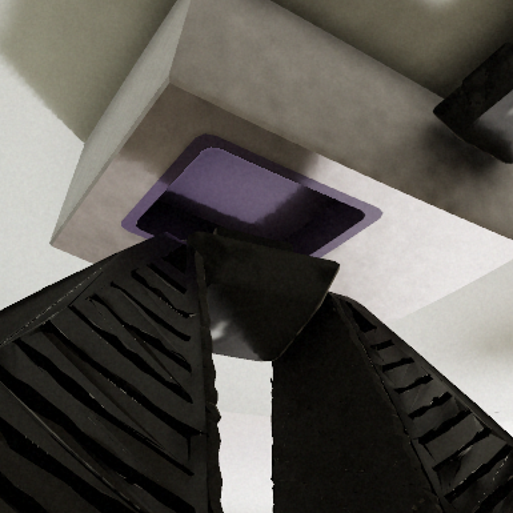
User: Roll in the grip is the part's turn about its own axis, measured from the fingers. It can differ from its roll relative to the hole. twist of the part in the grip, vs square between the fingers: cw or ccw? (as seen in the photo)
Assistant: ccw

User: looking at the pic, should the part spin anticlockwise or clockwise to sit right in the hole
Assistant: clockwise

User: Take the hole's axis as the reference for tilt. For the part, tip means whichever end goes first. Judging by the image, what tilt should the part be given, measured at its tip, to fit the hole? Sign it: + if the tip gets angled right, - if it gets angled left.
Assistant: 6.2°

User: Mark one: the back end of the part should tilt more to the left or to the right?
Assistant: left

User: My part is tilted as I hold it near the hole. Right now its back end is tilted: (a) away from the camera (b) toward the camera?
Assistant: b

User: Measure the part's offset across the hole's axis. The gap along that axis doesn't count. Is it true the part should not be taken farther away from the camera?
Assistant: No

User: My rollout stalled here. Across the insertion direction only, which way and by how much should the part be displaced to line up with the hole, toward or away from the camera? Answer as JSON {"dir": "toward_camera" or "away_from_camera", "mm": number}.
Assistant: {"dir": "away_from_camera", "mm": 1.7}
